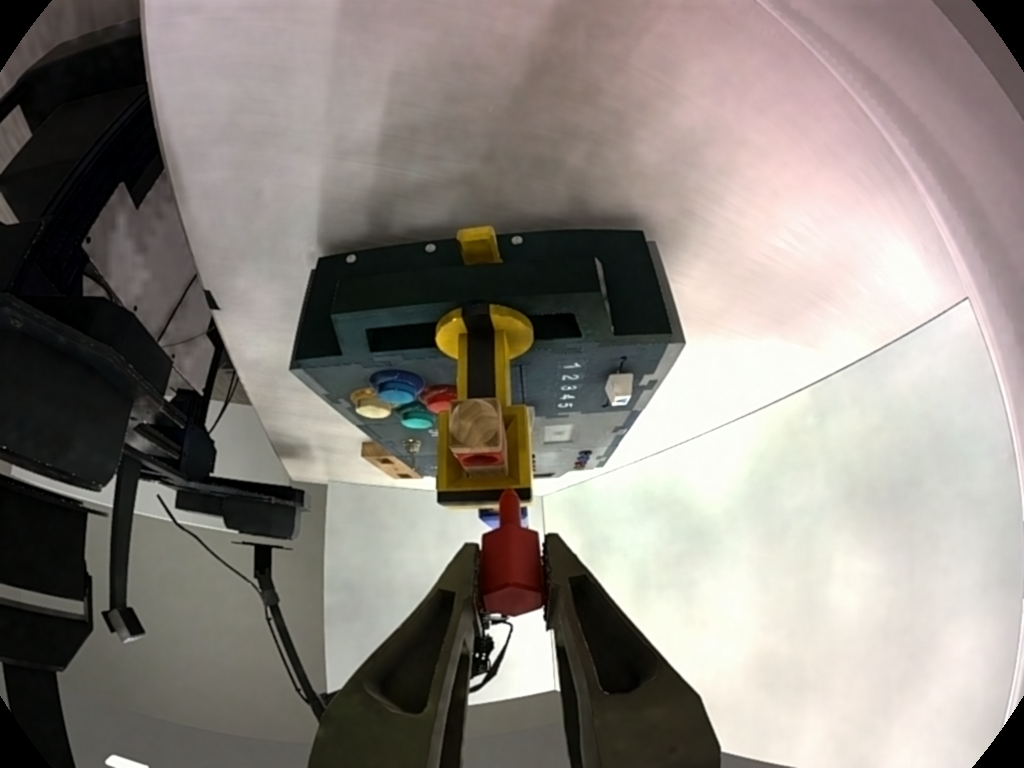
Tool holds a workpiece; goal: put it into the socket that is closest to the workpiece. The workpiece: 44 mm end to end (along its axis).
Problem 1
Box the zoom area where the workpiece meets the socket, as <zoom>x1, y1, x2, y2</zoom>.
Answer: <zoom>430, 450, 570, 590</zoom>
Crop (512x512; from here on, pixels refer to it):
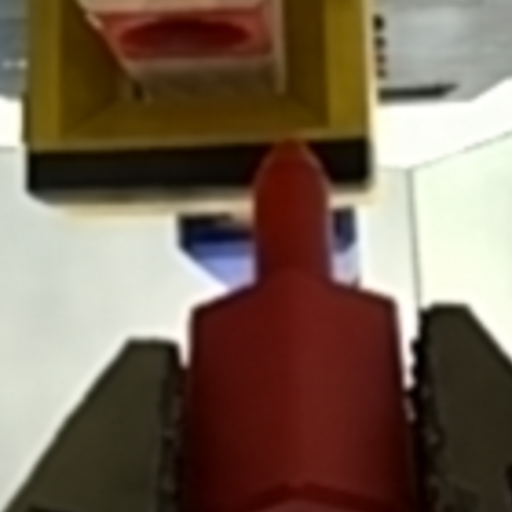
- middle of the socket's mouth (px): (184, 35)
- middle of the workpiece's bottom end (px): (290, 149)
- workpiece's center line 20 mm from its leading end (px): (295, 314)
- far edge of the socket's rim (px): (186, 49)
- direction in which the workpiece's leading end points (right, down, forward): [-0.03, -0.50, 0.87]
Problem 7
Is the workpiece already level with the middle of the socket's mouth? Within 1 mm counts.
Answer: no
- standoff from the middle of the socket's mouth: 10.7 mm
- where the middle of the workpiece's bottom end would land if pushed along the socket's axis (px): (286, 39)
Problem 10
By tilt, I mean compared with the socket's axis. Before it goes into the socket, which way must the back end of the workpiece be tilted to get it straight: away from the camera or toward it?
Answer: The back end must be tilted 36° away from the camera.
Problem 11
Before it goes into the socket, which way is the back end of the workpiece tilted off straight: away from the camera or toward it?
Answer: The back end is tilted 36° toward the camera.
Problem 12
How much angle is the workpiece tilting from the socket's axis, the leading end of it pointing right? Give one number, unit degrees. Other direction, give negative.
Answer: 1
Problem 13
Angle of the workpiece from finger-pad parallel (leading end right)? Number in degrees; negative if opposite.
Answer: 0
